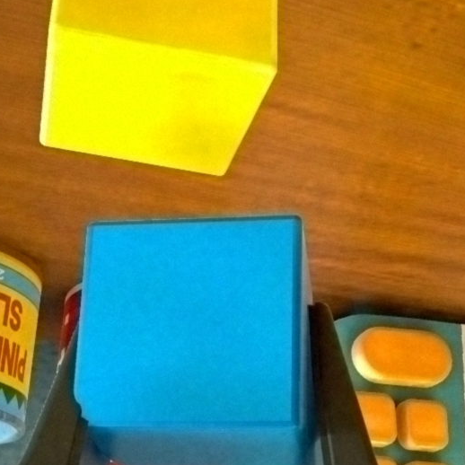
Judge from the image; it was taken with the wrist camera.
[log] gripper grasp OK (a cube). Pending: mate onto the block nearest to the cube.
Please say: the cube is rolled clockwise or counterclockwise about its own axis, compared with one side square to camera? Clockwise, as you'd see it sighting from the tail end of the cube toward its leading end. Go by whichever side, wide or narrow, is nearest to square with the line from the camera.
counterclockwise

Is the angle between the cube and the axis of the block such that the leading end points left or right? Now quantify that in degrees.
0°

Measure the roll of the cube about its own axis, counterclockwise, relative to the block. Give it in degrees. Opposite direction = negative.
22

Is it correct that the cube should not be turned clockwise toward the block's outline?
No

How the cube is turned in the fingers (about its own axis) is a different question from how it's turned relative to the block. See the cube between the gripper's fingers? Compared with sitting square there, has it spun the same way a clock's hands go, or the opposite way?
It has spun the opposite way to a clock's hands, by 10°.

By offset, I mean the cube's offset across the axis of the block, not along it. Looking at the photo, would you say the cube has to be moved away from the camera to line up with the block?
No

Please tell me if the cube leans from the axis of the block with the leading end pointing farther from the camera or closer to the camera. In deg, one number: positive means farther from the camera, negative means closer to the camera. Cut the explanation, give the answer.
-2

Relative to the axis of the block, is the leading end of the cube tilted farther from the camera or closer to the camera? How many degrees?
2° closer
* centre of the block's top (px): (149, 112)
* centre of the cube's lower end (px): (209, 259)
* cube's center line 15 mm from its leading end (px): (204, 354)
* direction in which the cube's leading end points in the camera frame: [0.02, -0.93, 0.37]
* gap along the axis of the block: 18.5 mm
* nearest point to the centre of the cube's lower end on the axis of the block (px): (140, 223)
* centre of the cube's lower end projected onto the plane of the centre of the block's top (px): (213, 154)
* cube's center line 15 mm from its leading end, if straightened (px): (205, 353)
